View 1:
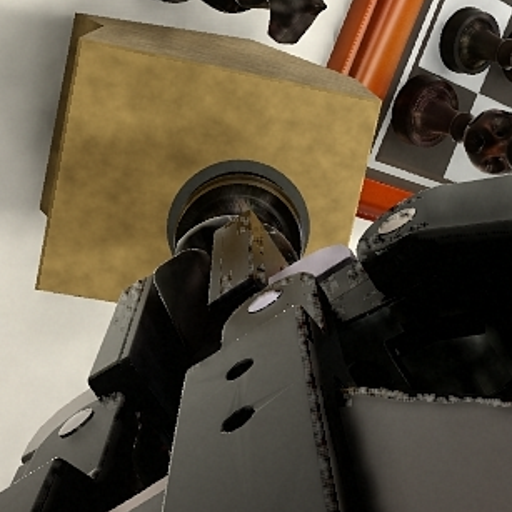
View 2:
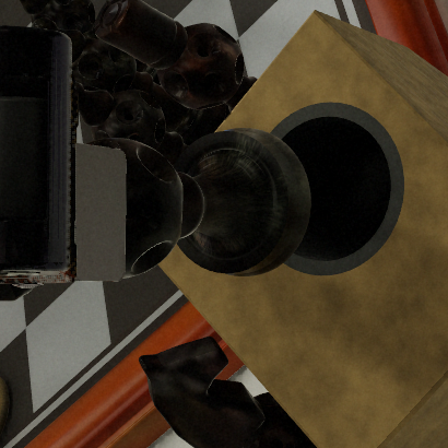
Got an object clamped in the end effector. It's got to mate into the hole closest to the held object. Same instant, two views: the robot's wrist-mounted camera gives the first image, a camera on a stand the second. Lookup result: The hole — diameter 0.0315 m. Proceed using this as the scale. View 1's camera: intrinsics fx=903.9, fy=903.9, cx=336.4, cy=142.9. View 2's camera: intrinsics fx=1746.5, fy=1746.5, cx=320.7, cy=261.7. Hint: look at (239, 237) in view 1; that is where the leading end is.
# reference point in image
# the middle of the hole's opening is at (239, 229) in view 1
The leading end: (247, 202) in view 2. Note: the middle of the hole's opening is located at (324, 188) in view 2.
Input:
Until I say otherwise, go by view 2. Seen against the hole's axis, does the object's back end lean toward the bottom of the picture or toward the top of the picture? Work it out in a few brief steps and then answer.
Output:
Leading end at (247, 202)
30 mm back along its center line: (169, 202)
If it were straight, that would be at (168, 188)
The difference has a component of 14.2 px toward the bottom of the picture
At about 5.32 px/mm, that's 14.2 / 5.32 = 2.7 mm
Its back end leans asin(2.7 / 30) = 5° that way, so its leading end points toward the top of the picture
So: down
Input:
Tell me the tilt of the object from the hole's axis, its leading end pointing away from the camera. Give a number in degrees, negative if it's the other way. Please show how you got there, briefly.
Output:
Leading end at (247, 202)
30 mm back along its center line: (169, 202)
If it were straight, that would be at (168, 188)
The difference has a component of 3.2 px nearer to the camera
At about 4.5 px/mm, that's 3.2 / 4.5 = 0.7 mm
Its back end leans asin(0.7 / 30) = 1° that way, so its leading end points further from the camera
So: 1
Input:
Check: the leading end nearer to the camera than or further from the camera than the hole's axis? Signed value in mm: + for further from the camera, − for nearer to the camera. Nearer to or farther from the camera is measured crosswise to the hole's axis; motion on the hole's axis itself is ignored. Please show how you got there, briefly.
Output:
View 2: leading end at (247, 202), hole at (324, 188)
View 1: leading end at (239, 237), hole at (239, 229)
Let g be the gap along the axis, d the offset away from view 2's camera, and s the offset downward in view 2
s ≈ 5.9 mm
In view 2 it looks 14.8 mm out along the axis: 0.47 g + 0.89 d - 0.01 s = 14.8
In view 1 it looks 0.1 mm across the axis (right is positive): 0.95 d - 0.31 s = 0.1
Solving: g = 27.8 mm, d = 2.0 mm
So: 2.0
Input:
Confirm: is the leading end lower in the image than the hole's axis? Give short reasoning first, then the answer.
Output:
Leading end at (247, 202), hole at (324, 188)
Gap along the axis ≈ 28.2 mm
Pushed straight in, it lands at (311, 213)
Its miss has a component of 27.0 px toward the bottom of the picture
Scale that way ≈ 4.61 px/mm
Offset = 27.0 / 4.61 = 5.9 mm
So: yes
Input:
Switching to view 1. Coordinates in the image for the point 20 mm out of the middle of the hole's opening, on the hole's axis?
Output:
(240, 251)
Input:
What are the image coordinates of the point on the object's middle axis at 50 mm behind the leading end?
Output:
(229, 297)
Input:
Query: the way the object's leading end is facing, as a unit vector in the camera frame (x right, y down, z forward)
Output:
[-0.07, -0.11, 0.99]
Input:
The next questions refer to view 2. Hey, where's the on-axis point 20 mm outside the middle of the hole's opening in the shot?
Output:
(280, 179)
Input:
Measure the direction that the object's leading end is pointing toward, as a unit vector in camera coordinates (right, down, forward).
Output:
[0.45, -0.03, 0.89]
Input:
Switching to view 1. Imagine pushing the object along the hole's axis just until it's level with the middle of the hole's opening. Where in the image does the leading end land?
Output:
(238, 206)
